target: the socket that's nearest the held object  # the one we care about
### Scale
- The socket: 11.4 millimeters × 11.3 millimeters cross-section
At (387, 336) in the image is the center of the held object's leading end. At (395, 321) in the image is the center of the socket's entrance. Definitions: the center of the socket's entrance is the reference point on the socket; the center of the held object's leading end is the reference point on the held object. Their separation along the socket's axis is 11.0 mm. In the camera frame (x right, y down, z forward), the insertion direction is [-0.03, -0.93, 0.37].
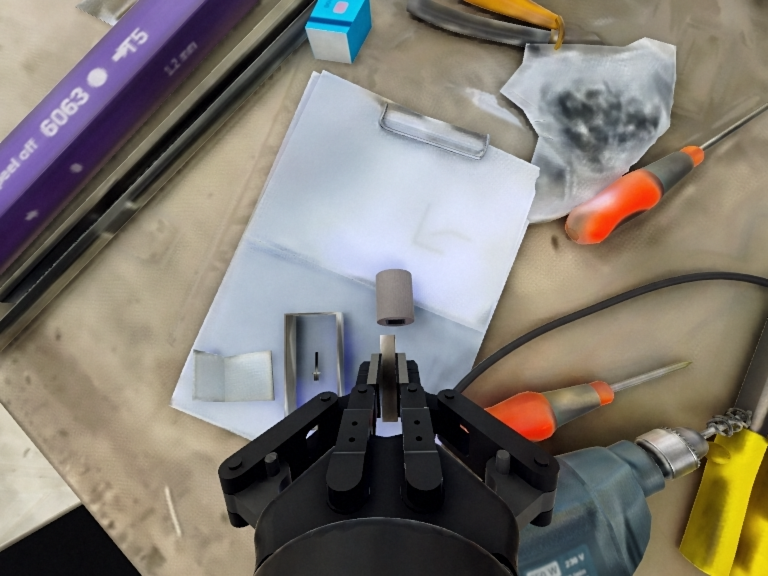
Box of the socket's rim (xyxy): [387, 319, 403, 324]
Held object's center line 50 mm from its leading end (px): (390, 414)
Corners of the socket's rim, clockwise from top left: (387, 320), (403, 319), (403, 323), (388, 324)
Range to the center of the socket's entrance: 22.3 cm
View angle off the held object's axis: 78°
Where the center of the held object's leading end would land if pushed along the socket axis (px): (387, 320)
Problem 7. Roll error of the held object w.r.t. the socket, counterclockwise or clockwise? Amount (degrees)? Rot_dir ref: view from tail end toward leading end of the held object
Unclear from this view: somewhere between 13° clockwise and 20° counterclockwise. A closer look or another angle would help.
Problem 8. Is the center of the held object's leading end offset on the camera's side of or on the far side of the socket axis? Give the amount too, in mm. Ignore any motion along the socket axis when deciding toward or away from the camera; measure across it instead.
Unclear from this view: somewhere between 12.0 mm to the camera's side and 1.0 mm to the camera's side. I'd look again from closer, or from another side.
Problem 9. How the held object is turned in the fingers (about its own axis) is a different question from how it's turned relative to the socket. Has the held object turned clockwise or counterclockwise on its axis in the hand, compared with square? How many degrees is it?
Hard to tell from this view: probably between 12° clockwise and 20° counterclockwise. A closer look or another angle would help.
